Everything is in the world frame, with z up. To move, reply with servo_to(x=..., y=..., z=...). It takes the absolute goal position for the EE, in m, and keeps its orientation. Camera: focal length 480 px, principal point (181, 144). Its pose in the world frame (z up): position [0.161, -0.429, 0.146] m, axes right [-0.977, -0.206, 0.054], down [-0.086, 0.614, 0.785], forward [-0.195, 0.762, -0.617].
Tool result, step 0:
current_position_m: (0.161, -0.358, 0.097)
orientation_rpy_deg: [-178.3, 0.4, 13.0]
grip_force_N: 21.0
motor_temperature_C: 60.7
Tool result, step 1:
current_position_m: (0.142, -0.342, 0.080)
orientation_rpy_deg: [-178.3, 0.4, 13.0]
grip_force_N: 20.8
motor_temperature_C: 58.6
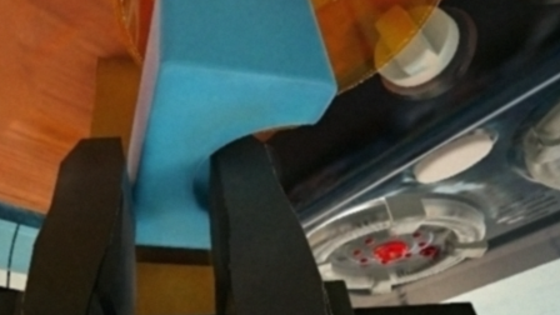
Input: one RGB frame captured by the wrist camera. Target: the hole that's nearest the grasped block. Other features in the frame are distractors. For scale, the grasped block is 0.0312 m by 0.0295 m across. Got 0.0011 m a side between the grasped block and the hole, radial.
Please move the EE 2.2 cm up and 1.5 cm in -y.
servo_to(x=0.142, y=-0.357, z=0.102)
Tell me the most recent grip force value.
20.8 N
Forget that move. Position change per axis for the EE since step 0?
(-0.019, 0.016, -0.017)
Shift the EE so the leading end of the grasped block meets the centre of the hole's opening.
servo_to(x=0.141, y=-0.327, z=0.077)
